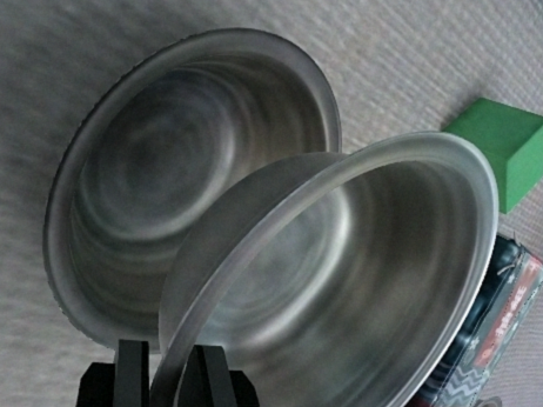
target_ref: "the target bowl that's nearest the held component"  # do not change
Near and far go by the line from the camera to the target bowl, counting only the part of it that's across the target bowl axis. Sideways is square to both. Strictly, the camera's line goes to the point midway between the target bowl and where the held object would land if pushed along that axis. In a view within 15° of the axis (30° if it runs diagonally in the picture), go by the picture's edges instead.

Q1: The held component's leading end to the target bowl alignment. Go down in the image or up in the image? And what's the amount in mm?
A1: up, 5.9 mm
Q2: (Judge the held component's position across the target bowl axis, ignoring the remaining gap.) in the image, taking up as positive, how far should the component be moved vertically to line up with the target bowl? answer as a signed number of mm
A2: +5.9 mm
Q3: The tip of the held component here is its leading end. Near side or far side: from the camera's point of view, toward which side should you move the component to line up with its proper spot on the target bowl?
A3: Near side
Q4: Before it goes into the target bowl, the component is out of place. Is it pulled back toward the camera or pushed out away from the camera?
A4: Pushed out
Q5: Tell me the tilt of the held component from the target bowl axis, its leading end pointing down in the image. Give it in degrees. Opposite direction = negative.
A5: -5
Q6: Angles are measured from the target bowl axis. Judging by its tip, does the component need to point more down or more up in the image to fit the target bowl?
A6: down
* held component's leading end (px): x=262, y=256
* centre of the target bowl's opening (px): x=218, y=203
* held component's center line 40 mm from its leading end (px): x=339, y=330
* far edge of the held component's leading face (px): x=307, y=289
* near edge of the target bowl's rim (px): x=109, y=118
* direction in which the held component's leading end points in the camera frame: [-0.56, -0.42, 0.71]
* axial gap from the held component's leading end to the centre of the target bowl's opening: 28.7 mm
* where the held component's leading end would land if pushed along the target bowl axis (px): x=216, y=220
